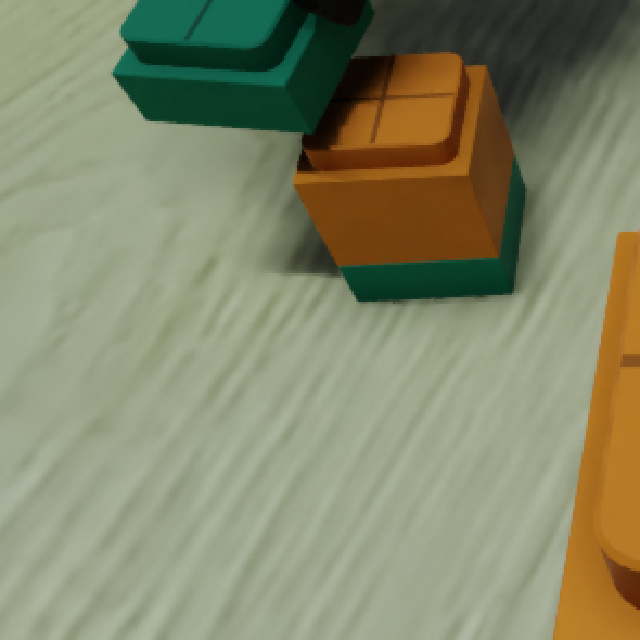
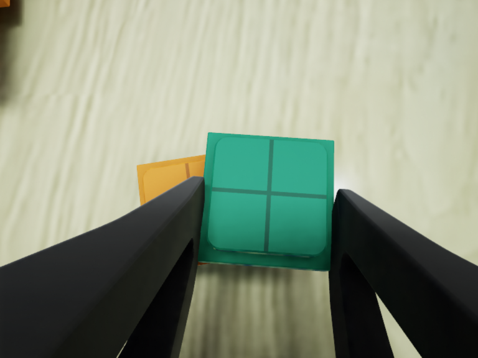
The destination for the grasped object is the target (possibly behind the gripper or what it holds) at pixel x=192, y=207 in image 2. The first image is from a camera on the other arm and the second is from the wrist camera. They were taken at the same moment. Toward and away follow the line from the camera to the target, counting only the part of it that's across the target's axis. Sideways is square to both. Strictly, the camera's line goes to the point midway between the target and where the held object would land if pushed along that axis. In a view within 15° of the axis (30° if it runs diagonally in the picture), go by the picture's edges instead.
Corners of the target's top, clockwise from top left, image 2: (140, 168), (232, 154), (247, 248), (149, 263)

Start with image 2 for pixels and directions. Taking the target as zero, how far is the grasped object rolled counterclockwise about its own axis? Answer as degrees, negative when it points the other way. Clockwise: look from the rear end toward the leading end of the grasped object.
-13

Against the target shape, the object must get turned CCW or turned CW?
CCW
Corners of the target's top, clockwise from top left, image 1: (322, 56), (465, 49), (447, 141), (294, 149)

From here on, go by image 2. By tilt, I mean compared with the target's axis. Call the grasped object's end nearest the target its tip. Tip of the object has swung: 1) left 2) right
1

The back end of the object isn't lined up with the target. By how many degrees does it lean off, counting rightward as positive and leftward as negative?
+2°
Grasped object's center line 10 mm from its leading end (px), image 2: (267, 197)
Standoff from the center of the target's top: 0.005 m
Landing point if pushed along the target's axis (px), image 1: (277, 92)
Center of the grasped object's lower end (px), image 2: (265, 205)
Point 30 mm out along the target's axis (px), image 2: (167, 190)
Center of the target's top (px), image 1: (382, 97)
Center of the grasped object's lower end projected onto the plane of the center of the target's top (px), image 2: (264, 207)

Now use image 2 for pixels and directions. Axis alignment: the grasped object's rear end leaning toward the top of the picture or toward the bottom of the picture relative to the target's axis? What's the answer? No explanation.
Up

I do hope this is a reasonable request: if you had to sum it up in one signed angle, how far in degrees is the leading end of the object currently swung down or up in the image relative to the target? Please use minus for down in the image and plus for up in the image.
-4°

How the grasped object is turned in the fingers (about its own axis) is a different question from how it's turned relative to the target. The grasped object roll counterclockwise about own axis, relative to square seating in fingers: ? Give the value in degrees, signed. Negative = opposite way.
1
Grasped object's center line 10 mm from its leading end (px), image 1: (232, 13)
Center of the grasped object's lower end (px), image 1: (263, 65)

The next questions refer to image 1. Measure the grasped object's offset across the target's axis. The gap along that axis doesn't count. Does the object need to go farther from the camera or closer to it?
Closer to the camera, by 11 mm.
